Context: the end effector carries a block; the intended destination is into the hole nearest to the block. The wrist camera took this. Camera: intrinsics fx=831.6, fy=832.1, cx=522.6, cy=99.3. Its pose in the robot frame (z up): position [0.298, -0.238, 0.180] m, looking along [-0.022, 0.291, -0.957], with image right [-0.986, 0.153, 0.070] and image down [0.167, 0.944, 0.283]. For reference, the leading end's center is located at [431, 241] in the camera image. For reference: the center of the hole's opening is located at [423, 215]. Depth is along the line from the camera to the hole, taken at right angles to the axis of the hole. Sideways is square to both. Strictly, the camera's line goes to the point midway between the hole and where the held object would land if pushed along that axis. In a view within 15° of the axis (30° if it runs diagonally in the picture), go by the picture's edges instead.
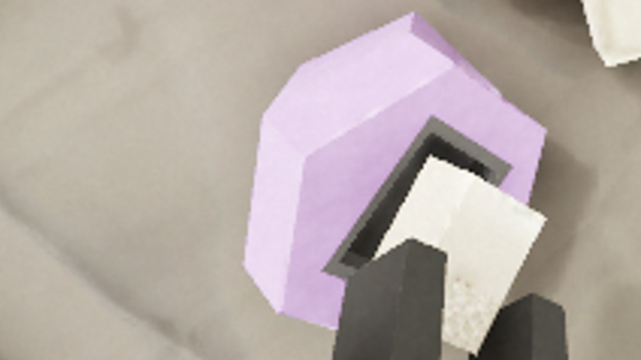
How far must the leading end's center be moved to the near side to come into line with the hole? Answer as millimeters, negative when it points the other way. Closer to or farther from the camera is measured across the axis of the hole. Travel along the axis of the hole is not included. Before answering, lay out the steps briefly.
Leading end at [431, 241], hole at [423, 215]
Gap along the axis ≈ 16.8 mm
Pushed straight in, it lands at [382, 193]
Its miss has a component of 45.3 px to the near side
Scale that way ≈ 3.82 px/mm
Offset = 45.3 / 3.82 = 11.9 mm
=> -11.9
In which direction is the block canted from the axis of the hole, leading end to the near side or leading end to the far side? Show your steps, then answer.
If it were straight, the block would be seen about 48° from end-on
It's seen about 35° from end-on
Its rear end leans 48 - 35 = 13° to the near side, so its leading end points to the far side
=> Far side
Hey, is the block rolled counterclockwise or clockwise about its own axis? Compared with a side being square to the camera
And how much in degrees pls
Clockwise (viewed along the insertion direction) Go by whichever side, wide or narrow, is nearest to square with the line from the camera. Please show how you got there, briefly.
Across its leading end, its midline runs from [396, 306] to [465, 177]
Square to the camera, that would run from [394, 305] to [467, 178]
So it's rolled about 2° counterclockwise
=> 2 degrees counterclockwise
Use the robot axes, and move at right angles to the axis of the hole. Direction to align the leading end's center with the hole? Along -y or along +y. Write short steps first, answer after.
Move toward the bottom of the picture ≈ -2.3 mm, along [0.79, 0.51, 0.33]
Move to the far side ≈ 11.9 mm, along [-0.33, 0.82, -0.48]
y: -2.3 × 0.51 + 11.9 × 0.82 = 8.6 mm
=> +y
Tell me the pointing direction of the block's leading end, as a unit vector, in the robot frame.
[0.54, 0.00, -0.84]
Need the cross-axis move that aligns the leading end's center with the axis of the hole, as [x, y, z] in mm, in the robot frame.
[-5.7, 8.5, -6.4]
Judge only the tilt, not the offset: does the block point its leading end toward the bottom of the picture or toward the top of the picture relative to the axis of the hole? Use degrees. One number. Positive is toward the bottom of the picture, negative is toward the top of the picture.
8
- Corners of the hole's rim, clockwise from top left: [430, 131], [499, 174], [417, 292], [338, 262]
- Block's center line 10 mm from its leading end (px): [463, 259]
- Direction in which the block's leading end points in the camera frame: [-0.59, -0.15, 0.79]
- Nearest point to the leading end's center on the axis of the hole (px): [473, 262]
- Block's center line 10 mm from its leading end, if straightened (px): [464, 273]
